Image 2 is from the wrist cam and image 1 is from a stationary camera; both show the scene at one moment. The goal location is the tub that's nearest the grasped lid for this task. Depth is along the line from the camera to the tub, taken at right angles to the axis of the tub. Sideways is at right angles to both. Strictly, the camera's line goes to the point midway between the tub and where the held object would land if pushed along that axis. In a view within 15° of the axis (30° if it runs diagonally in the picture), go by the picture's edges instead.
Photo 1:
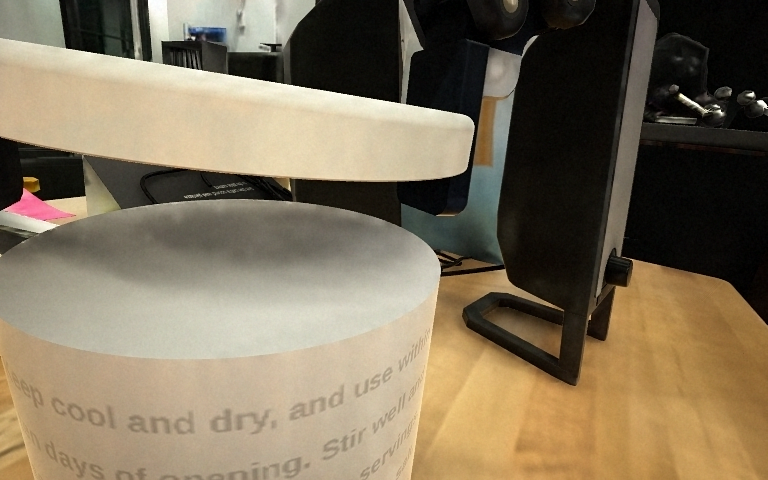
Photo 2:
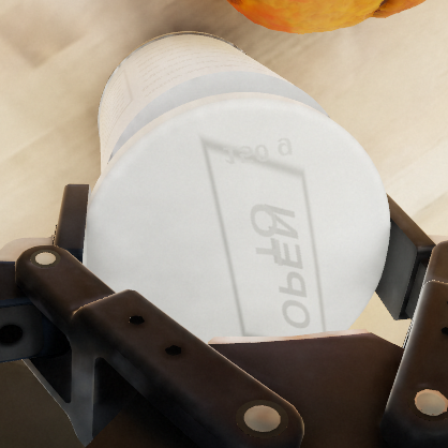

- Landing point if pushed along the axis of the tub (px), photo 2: (221, 212)
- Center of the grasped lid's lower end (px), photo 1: (260, 132)
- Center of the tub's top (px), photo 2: (230, 197)
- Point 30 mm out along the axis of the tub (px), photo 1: (251, 76)
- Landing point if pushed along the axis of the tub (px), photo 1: (260, 234)
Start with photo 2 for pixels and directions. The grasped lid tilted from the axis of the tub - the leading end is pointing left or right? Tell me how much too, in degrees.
0 degrees
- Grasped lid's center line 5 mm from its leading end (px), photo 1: (261, 105)
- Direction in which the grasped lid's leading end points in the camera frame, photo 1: [-0.15, 0.93, 0.34]
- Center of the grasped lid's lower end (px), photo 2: (237, 244)
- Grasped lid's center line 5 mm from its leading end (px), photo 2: (240, 252)
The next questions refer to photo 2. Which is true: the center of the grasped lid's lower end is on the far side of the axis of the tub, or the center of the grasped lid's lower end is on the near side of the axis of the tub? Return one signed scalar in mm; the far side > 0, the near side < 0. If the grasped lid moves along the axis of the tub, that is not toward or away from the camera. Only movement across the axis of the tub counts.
3.0
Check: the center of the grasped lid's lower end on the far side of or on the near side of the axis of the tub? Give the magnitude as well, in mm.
Far side, 3.0 mm
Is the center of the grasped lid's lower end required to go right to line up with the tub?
Yes
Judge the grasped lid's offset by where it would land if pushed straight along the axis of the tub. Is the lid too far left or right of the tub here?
left
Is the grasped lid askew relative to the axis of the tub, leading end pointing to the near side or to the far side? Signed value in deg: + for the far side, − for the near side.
3
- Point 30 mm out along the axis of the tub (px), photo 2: (256, 245)
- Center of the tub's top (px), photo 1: (253, 242)
